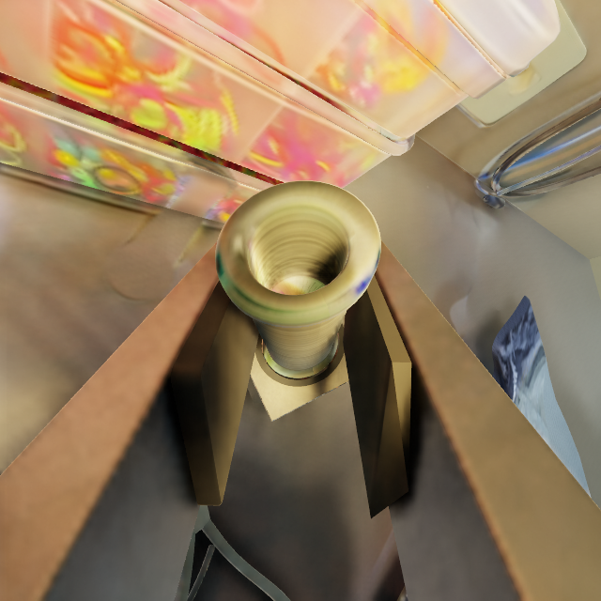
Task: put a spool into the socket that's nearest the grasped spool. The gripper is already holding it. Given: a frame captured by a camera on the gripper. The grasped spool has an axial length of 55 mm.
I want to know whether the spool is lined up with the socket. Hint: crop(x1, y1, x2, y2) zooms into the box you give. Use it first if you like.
crop(220, 220, 410, 410)
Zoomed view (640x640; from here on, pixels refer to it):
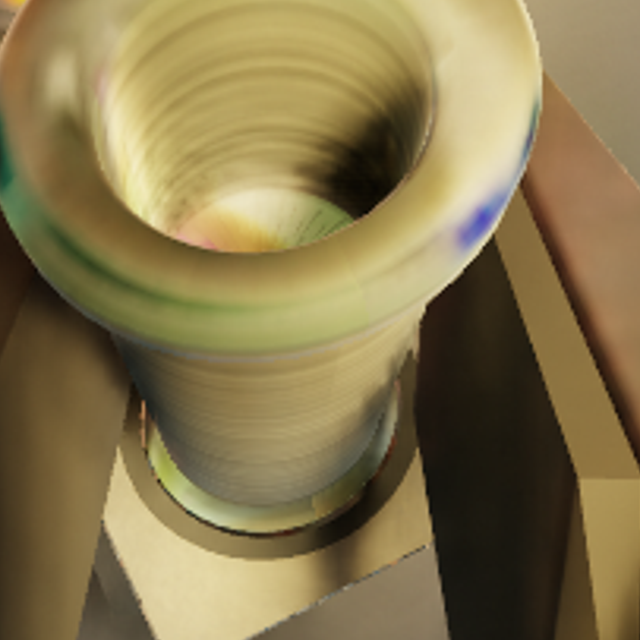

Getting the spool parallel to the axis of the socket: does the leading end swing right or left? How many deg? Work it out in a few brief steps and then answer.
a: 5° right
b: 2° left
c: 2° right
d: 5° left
Leading end at (269, 410)
50 mm back along its center line: (232, 186)
If it were straight, that would be at (348, 353)
The difference has a component of 114.3 px left
At about 25.78 px/mm, that's 114.3 / 25.78 = 4.4 mm
Its tail end leans asin(4.4 / 50) = 5° that way, so its leading end points right
Answer: d

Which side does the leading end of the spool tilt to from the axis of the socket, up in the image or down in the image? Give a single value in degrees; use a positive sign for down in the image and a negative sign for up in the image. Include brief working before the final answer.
Leading end at (269, 410)
50 mm back along its center line: (232, 186)
If it were straight, that would be at (348, 353)
The difference has a component of 168.6 px up in the image
At about 25.5 px/mm, that's 168.6 / 25.5 = 6.6 mm
Its tail end leans asin(6.6 / 50) = 8° that way, so its leading end points down in the image
Answer: 8
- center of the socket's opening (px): (272, 412)
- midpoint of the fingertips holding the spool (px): (269, 244)
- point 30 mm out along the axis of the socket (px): (303, 390)
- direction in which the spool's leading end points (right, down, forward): [0.03, 0.29, 0.96]
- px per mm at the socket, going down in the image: 11.9
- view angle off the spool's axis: 10°

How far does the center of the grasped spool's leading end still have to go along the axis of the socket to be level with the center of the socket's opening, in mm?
Unclear from nearly end-on: about 0 to 7 mm. A side view would help.
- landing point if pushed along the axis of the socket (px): (266, 412)
